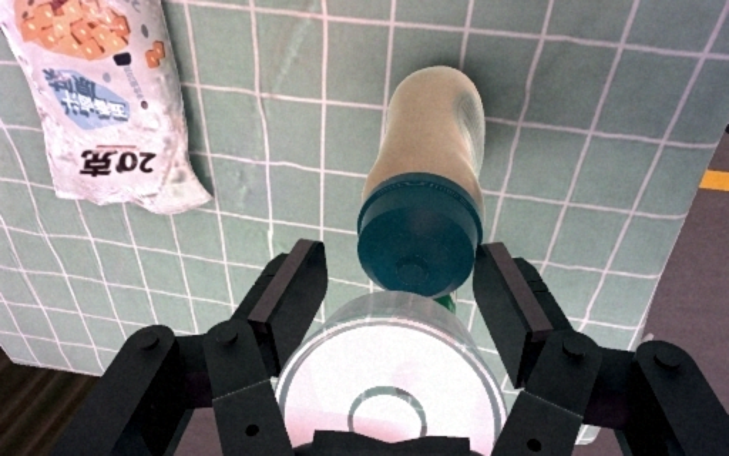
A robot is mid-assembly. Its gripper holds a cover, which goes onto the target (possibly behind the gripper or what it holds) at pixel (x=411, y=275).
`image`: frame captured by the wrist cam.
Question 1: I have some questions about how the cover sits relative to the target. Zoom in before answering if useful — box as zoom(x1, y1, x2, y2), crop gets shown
zoom(260, 156, 560, 456)
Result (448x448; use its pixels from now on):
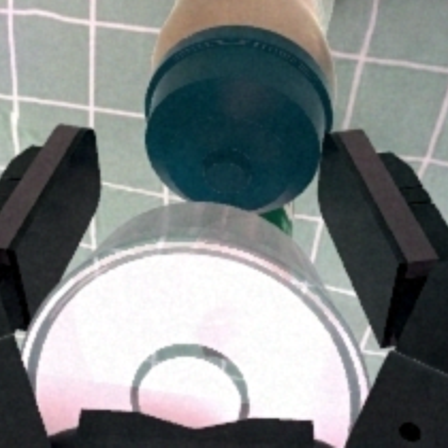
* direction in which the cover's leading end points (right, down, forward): [0.13, -0.19, 0.97]
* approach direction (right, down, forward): [0.18, -0.58, 0.79]
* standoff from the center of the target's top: 43.0 mm
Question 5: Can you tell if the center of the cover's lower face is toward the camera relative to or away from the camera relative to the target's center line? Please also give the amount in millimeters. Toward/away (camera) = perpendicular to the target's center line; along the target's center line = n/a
toward, 1.6 mm
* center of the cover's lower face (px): (200, 323)
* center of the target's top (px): (226, 178)
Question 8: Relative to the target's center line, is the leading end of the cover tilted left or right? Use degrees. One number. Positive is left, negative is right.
1
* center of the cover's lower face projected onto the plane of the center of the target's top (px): (225, 173)
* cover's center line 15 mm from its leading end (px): (194, 366)
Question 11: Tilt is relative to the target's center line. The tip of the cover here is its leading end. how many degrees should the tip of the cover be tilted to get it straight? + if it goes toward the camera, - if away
+25°
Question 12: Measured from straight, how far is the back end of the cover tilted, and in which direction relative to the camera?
25°, toward the camera
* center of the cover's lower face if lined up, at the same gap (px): (202, 329)
